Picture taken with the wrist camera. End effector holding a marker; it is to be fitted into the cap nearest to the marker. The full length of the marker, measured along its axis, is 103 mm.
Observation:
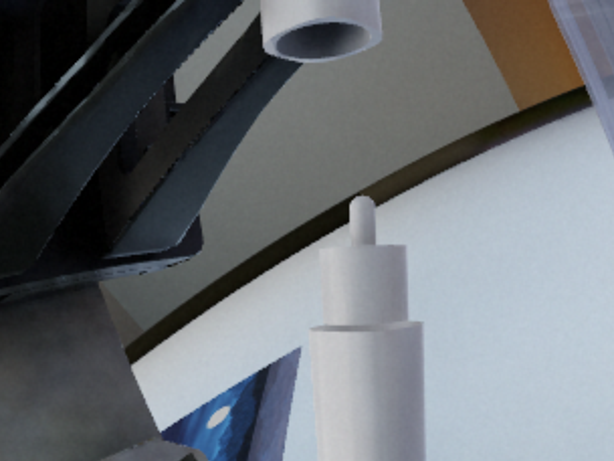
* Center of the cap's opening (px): x=323, y=41
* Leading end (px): x=361, y=195
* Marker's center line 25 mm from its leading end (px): x=370, y=399
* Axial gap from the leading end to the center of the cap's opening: 20.0 mm
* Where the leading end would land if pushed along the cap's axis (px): x=347, y=44
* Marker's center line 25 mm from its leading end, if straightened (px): x=383, y=399

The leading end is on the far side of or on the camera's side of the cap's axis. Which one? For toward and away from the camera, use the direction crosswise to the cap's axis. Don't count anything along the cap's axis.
Far side

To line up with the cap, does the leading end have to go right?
No

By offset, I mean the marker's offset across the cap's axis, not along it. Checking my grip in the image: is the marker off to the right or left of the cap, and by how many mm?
Right, 2.7 mm
